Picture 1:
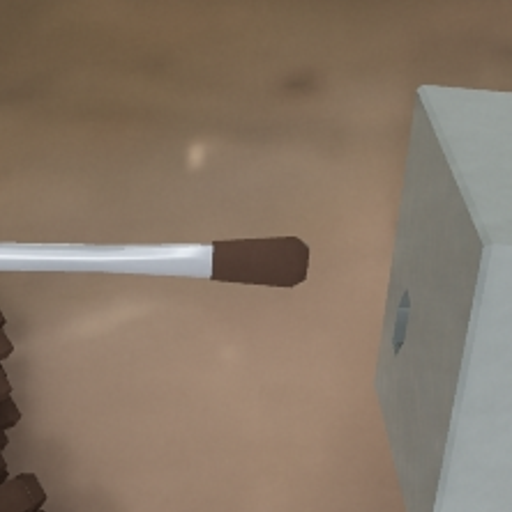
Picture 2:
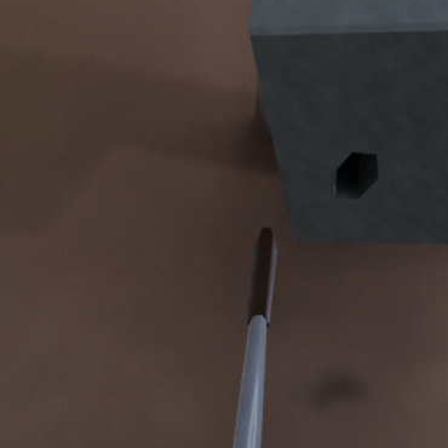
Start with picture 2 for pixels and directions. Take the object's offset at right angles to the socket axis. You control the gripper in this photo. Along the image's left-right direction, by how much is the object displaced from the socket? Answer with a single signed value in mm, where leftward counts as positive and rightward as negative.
+9.1 mm
